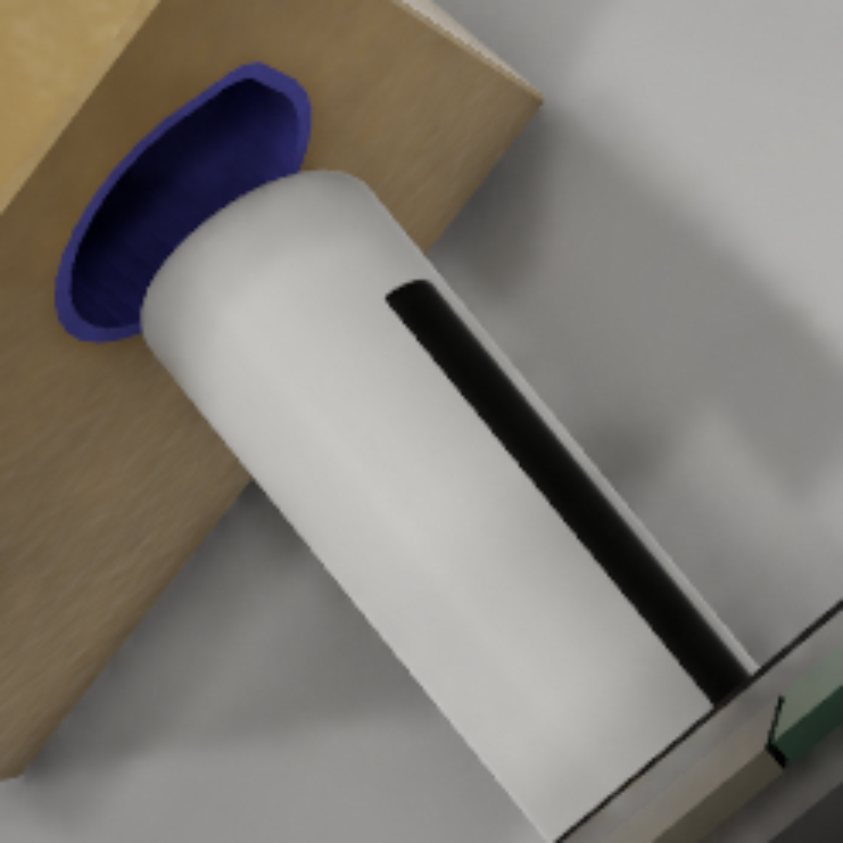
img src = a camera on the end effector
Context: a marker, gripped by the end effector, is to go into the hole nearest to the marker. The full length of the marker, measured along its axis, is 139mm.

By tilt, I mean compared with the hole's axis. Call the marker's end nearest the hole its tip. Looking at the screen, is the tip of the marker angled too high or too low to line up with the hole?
Too high
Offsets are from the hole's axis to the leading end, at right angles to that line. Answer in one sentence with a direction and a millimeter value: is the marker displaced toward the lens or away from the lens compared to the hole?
It is displaced 3.6 mm away from the lens.
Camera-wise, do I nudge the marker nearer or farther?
nearer
